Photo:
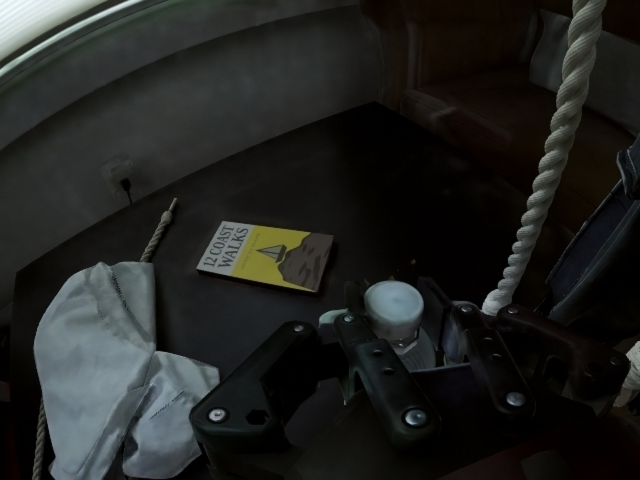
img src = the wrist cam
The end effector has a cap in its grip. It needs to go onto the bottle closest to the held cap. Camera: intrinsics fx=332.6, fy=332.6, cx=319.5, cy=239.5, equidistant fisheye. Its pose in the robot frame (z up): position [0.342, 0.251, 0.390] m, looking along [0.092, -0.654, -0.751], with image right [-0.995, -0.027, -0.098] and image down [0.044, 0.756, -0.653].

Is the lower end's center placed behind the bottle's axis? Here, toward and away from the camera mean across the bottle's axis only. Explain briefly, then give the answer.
Lower end at [391, 316], bottle at [397, 326]
Gap along the axis ≈ 3.6 mm
Pushed straight on, it lands at [390, 320]
Its miss has a component of 5.6 px away from the viewer
Scale that way ≈ 1.78 px/mm
Offset = 5.6 / 1.78 = 3.1 mm
Final answer: Yes
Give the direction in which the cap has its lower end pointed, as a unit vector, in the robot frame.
[0.04, 0.22, -0.98]
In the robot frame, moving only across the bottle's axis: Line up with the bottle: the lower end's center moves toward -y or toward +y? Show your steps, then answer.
Move to the right ≈ 4.0 mm, along [-0.96, 0.26, 0.00]
Move away from the viewer ≈ -3.1 mm, along [-0.26, -0.96, 0.00]
y: 4.0 × 0.26 + -3.1 × -0.96 = 4.0 mm
Final answer: +y
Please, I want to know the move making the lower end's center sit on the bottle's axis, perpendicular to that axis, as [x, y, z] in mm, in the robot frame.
[-3.1, 4.1, 0.0]
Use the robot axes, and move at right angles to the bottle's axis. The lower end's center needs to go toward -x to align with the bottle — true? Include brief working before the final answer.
Move to the right ≈ 4.0 mm, along [-0.96, 0.26, 0.00]
Move away from the viewer ≈ -3.1 mm, along [-0.26, -0.96, 0.00]
x: 4.0 × -0.96 + -3.1 × -0.26 = -3.0 mm
Final answer: Yes
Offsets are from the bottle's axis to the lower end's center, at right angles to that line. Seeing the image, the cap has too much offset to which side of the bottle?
The left
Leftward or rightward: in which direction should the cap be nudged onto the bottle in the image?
Rightward
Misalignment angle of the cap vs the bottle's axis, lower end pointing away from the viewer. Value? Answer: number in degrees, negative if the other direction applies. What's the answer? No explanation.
-13
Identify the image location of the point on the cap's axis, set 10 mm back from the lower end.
[393, 303]
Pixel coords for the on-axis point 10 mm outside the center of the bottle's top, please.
[399, 317]
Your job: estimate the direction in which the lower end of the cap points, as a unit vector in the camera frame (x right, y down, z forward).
[0.05, 0.80, 0.60]
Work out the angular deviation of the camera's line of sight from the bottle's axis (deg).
26°
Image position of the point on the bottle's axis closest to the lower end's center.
[398, 323]
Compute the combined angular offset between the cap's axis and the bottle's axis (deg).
13°
